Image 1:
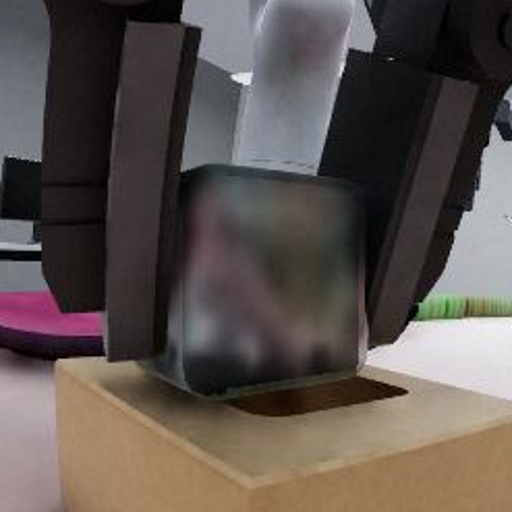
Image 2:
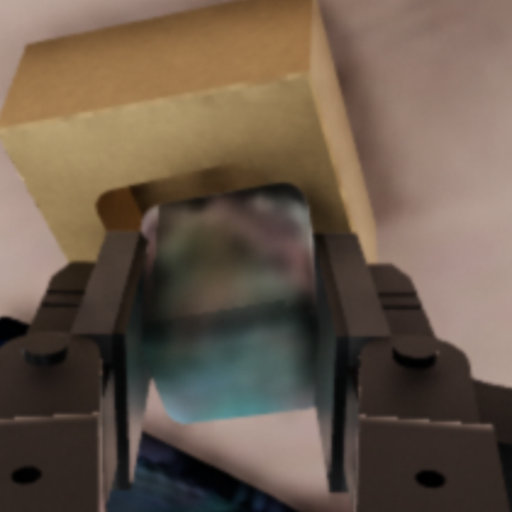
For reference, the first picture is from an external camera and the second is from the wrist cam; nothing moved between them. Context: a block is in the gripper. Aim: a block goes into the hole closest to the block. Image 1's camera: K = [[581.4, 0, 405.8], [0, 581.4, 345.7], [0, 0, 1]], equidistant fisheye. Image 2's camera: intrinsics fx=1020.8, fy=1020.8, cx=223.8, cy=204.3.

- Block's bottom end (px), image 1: (244, 375)
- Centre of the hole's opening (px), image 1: (281, 381)
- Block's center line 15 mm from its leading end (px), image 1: (244, 259)
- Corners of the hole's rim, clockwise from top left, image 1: (145, 366), (293, 357), (428, 394), (263, 419)
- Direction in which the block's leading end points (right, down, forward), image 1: [-0.03, 0.99, 0.14]
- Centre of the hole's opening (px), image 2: (197, 241)
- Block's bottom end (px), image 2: (234, 242)
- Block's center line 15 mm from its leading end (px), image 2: (233, 315)
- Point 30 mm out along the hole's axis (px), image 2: (176, 393)
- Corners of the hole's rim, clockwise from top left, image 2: (83, 187), (257, 158), (302, 290), (146, 311)
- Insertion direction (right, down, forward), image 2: [0.08, -0.69, 0.72]
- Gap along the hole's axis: 1.2 mm
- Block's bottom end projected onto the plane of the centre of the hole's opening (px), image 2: (234, 236)
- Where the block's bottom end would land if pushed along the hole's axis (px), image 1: (243, 384)
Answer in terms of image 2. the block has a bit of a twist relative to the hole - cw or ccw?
cw
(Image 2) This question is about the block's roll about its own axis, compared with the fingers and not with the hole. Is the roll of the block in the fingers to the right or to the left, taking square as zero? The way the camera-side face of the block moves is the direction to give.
Left
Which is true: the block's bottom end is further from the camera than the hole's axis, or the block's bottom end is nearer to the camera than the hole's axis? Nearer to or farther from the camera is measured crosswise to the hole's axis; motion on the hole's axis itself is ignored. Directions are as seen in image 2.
Nearer
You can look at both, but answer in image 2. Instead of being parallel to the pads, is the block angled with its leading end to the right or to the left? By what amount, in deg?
0 degrees
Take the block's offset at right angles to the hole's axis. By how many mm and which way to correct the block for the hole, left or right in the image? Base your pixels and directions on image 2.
5.9 mm left
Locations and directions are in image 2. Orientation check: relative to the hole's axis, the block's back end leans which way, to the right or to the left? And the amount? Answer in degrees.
4 degrees right
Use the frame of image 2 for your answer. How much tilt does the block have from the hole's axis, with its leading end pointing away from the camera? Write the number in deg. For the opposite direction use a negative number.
-1
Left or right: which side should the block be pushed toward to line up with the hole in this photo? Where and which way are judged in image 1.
right
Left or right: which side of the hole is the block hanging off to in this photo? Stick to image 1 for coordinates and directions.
left
